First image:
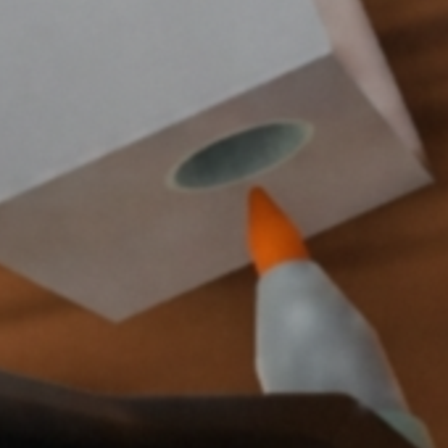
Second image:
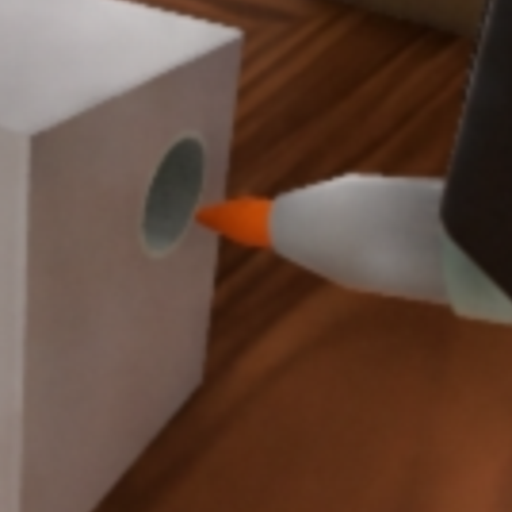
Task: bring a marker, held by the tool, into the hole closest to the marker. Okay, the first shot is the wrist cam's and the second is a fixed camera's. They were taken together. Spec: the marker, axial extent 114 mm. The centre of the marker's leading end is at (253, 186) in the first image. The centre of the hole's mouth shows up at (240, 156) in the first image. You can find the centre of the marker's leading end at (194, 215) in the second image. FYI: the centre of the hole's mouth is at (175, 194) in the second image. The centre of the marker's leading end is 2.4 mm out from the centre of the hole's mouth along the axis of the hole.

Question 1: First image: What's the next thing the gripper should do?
Swing the marker's tail end 14° farther from the camera, pivoting on its leading end. Move the marker 2 mm closer to the camera. Then push it straight in.

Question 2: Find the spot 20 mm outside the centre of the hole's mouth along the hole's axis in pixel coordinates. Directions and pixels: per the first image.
(326, 378)

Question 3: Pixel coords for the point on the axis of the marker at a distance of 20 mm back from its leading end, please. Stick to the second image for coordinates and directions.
(389, 235)

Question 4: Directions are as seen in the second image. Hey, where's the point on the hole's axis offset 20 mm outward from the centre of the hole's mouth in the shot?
(362, 263)

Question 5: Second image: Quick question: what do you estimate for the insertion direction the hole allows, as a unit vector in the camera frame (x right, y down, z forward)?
[-0.87, -0.25, 0.43]

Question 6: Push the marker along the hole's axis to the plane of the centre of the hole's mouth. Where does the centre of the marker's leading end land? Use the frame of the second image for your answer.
(173, 207)

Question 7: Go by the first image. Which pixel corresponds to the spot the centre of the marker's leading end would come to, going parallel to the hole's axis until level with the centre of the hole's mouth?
(244, 160)

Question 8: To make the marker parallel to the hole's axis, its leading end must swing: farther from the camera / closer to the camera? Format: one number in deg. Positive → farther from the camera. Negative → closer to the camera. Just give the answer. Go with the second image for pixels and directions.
-7

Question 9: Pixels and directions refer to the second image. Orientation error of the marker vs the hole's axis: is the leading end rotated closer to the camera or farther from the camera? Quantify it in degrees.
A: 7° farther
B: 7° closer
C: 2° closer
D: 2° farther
A

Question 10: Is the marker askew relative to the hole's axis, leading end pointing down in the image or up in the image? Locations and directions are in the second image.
down

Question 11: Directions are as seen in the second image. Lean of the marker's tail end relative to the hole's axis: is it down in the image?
no
